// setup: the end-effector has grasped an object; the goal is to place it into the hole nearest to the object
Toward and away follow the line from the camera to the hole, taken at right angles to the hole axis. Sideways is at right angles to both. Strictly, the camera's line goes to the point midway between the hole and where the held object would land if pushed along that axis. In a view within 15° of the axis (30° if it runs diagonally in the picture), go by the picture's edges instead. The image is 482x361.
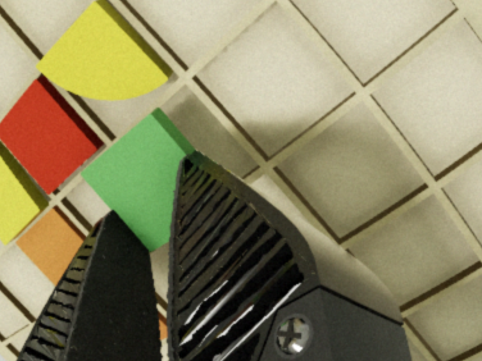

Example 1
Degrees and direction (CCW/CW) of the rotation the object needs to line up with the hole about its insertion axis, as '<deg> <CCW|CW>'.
2.0 CCW
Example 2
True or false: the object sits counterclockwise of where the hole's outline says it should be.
False.
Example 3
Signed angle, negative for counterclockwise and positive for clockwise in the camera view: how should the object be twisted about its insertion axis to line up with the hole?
-2.0°
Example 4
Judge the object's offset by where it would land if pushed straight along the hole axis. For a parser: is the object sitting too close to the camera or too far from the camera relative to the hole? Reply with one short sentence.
It is too far from the camera.
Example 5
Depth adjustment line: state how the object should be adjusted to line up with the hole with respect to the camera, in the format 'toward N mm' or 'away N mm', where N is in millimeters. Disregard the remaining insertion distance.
toward 2.4 mm
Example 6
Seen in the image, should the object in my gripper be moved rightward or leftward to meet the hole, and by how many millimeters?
Rightward, 1.8 mm
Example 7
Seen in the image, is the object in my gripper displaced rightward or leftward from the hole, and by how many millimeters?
Leftward, 1.8 mm
